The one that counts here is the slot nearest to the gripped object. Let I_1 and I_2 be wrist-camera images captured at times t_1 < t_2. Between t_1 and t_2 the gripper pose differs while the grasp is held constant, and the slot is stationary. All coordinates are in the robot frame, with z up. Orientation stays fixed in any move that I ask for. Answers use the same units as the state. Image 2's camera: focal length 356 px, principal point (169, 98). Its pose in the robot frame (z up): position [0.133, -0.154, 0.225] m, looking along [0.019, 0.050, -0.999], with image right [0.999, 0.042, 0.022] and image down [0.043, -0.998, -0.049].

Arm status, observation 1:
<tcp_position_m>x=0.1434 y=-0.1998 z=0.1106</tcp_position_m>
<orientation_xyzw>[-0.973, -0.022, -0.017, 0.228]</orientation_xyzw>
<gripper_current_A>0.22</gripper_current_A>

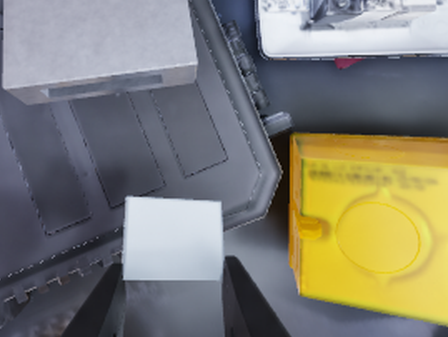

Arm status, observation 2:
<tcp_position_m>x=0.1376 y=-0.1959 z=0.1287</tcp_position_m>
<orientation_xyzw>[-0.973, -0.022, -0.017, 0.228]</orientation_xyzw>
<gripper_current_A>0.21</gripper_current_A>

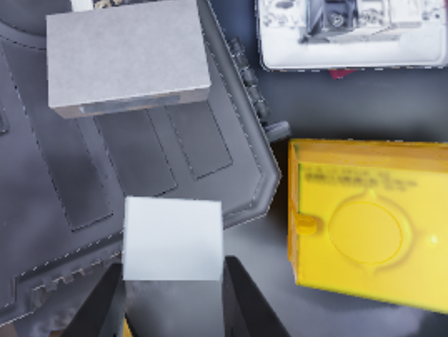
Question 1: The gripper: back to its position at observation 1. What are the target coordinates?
x=0.1434 y=-0.1998 z=0.1106

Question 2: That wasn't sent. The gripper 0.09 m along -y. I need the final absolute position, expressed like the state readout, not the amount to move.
x=0.1376 y=-0.2859 z=0.1287
